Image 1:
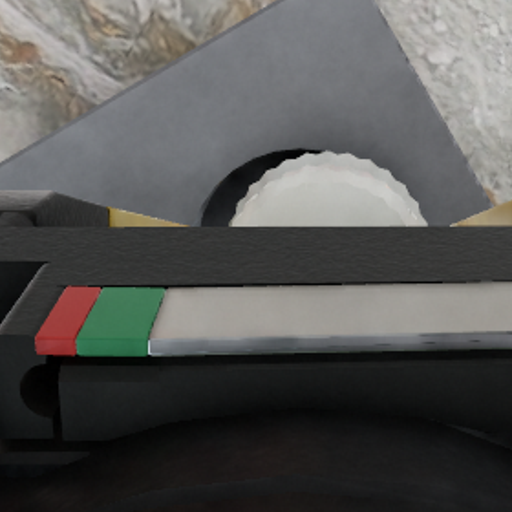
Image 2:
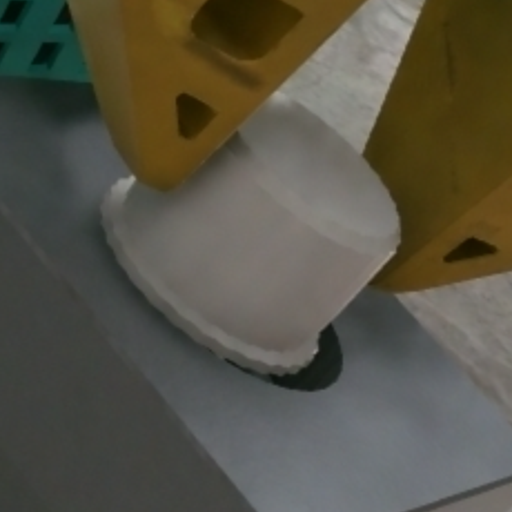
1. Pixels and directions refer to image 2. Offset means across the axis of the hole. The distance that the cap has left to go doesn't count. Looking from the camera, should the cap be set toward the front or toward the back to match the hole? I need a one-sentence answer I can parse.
It should be set toward the back.
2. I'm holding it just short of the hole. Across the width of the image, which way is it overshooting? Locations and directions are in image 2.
To the left.
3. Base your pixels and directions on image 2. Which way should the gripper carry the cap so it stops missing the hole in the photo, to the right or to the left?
It should carry it to the right.
